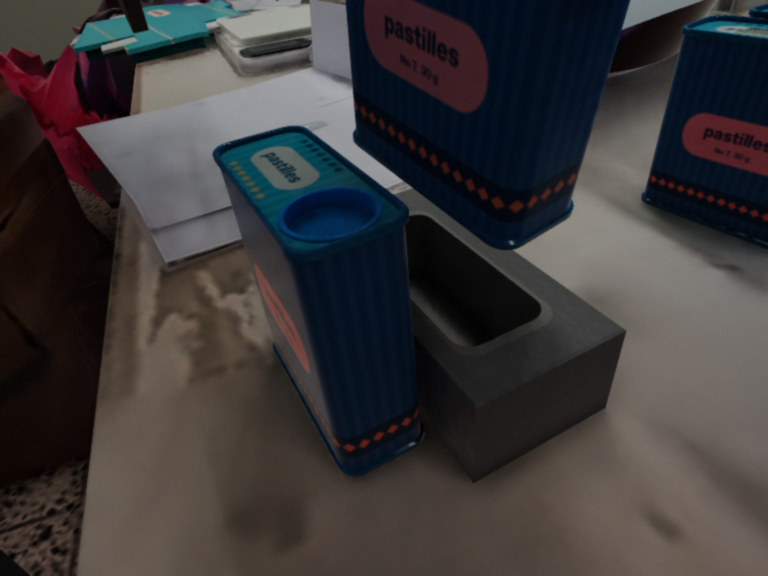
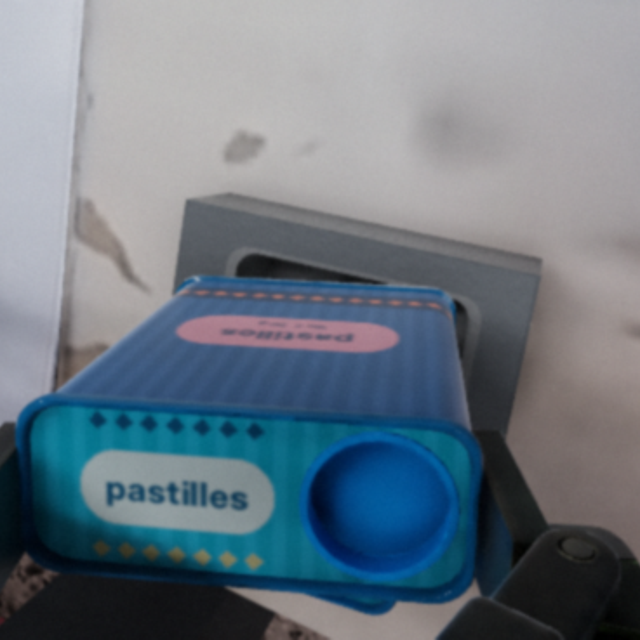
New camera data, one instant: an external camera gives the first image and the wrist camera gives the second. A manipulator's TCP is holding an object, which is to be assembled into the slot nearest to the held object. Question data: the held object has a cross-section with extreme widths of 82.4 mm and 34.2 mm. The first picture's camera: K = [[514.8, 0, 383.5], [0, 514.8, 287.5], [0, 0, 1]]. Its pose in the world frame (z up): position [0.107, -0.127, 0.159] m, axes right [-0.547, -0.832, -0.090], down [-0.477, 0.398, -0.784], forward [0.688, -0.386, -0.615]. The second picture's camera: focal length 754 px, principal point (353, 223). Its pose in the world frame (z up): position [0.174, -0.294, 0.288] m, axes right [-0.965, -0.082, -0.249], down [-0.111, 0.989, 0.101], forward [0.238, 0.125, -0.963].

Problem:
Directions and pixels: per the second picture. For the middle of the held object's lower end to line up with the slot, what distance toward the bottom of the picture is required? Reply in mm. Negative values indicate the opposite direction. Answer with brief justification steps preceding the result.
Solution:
Leading end at (313, 336), slot at (342, 325)
Gap along the axis ≈ 39.8 mm
Pushed straight in, it lands at (348, 308)
Its miss has a component of 17.0 px toward the top of the picture
Scale that way ≈ 2.82 px/mm
Offset = 17.0 / 2.82 = 6.0 mm
So: 6.0
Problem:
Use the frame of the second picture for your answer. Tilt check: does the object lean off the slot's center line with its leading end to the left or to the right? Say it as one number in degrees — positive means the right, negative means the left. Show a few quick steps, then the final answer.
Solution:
Leading end at (313, 336)
50 mm back along its center line: (284, 404)
If it were straight, that would be at (249, 389)
The difference has a component of 34.1 px to the right
At about 4.08 px/mm, that's 34.1 / 4.08 = 8.4 mm
Its rear end leans asin(8.4 / 50) = 10° that way, so its leading end points to the left
So: -10
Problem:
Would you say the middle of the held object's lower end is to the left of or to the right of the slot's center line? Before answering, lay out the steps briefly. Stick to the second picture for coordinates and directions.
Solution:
Leading end at (313, 336), slot at (342, 325)
Gap along the axis ≈ 39.8 mm
Pushed straight in, it lands at (348, 308)
Its miss has a component of 5.4 px to the right
Scale that way ≈ 2.79 px/mm
Offset = 5.4 / 2.79 = 1.9 mm
So: right
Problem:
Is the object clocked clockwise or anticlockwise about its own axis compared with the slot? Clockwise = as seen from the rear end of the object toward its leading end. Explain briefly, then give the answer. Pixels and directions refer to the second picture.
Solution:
Across its leading end, its midline runs from (177, 328) to (454, 344)
Matched to the slot, that would run from (178, 310) to (451, 363)
So it's rolled about 8° anticlockwise
So: anticlockwise
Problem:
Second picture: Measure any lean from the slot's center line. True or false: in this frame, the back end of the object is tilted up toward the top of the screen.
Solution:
False
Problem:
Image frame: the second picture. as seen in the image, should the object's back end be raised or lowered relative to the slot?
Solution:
it should be raised.
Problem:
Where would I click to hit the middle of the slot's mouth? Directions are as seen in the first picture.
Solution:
(438, 269)
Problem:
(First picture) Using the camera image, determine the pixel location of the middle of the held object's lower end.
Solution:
(452, 171)
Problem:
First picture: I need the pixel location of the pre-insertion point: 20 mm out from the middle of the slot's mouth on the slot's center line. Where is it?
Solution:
(437, 225)
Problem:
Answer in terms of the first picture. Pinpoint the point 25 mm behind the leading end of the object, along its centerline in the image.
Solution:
(458, 103)
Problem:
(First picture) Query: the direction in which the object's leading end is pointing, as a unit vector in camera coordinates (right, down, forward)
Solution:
[0.03, 0.67, 0.74]
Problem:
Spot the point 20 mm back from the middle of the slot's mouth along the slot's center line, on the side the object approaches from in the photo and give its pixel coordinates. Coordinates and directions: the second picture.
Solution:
(326, 339)
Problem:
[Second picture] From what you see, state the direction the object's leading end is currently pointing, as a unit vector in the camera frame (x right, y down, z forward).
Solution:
[0.08, -0.16, 0.98]
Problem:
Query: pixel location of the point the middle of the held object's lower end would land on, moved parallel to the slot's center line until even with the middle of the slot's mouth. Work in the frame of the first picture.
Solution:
(453, 265)
